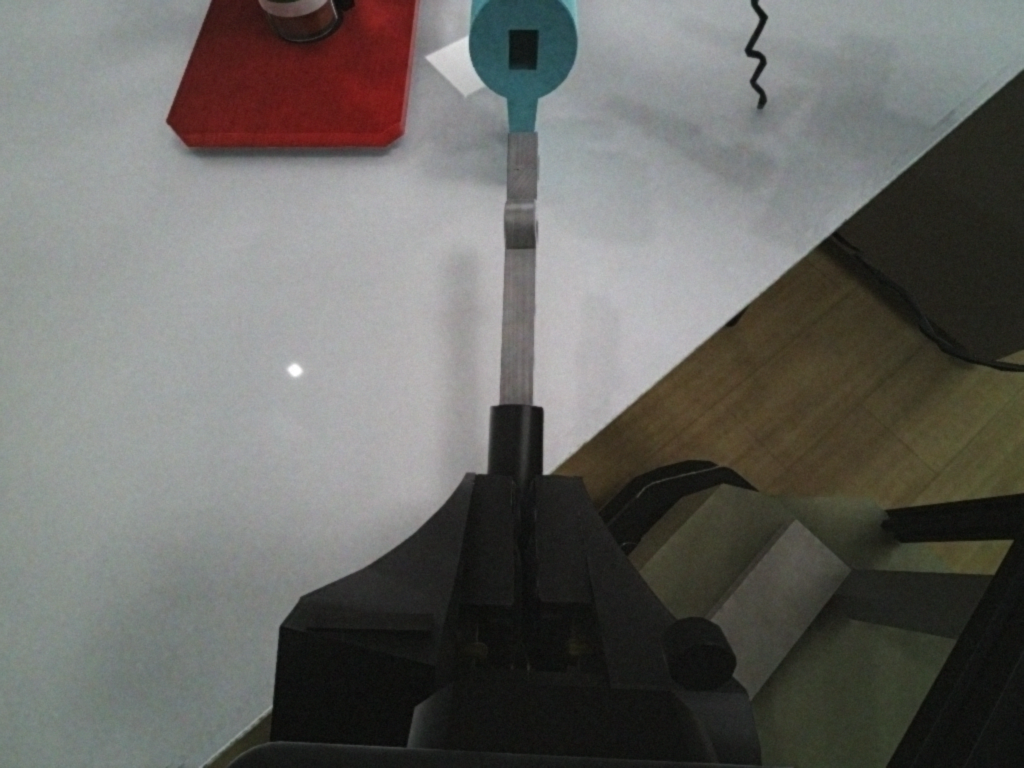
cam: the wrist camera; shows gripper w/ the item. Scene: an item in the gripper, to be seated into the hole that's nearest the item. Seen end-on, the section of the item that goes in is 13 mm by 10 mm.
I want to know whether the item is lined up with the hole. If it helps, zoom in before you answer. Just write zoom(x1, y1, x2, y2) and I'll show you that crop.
zoom(390, 0, 760, 370)
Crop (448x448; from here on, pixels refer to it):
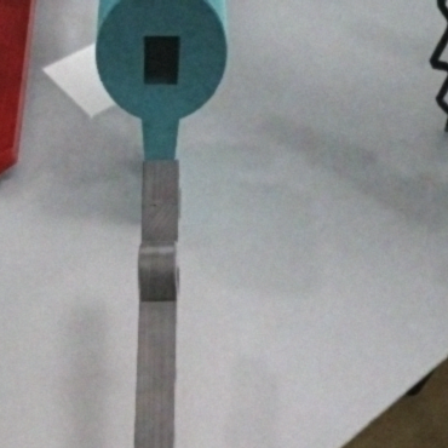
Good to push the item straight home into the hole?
No. Swing the item's tail end 9° toward the camera, pivoting on its leading end. Twist it 6° clockwise, as seen from its tail end. Shift the item 1 mm left and 6 mm toward the camera. Then push it straight in.
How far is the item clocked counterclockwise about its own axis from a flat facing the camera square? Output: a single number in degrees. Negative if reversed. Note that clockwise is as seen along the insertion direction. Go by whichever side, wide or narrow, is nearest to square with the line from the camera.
6
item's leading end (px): (162,176)
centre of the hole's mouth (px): (161,61)
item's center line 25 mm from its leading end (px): (160,253)
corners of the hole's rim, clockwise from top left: (142,35), (180,36), (178,84), (143,84)
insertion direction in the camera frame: [0.02, -0.93, 0.36]
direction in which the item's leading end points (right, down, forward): [0.03, -0.98, 0.21]
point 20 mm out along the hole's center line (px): (160,106)
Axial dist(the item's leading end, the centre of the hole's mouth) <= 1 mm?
no
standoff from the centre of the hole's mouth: 41 mm
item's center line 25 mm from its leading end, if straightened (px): (162,244)
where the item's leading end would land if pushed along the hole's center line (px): (163,79)
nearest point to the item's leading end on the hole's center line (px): (160,158)
